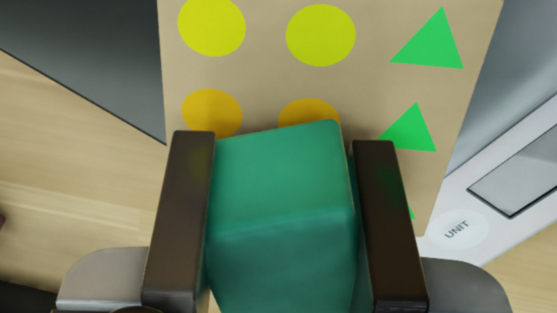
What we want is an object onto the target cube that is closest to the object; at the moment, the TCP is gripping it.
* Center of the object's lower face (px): (281, 179)
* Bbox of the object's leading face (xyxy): [198, 112, 357, 235]
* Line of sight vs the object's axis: 40 degrees
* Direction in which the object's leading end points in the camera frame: [0.02, -0.64, 0.77]
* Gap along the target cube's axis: 5.3 mm
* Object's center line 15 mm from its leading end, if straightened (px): (275, 236)
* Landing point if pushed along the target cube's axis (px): (283, 161)
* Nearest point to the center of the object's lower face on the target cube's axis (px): (307, 141)

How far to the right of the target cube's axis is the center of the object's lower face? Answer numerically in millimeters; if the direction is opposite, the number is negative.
-4.2

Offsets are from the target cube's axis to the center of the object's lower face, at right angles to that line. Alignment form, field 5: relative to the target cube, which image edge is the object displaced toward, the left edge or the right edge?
Left edge

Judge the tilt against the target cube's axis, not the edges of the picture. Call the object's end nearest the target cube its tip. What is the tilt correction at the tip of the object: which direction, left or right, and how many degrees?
Right, 5°

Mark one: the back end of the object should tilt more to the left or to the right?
left

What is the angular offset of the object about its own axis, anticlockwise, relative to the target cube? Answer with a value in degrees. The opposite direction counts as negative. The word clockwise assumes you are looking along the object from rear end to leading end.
17

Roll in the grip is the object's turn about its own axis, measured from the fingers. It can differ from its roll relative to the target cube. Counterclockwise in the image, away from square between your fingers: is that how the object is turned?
Yes

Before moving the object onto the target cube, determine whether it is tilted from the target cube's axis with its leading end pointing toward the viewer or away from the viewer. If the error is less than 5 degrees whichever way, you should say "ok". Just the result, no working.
ok

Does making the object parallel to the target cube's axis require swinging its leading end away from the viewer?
No

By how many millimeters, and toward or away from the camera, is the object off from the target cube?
9.8 mm away from the camera.

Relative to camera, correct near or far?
Near
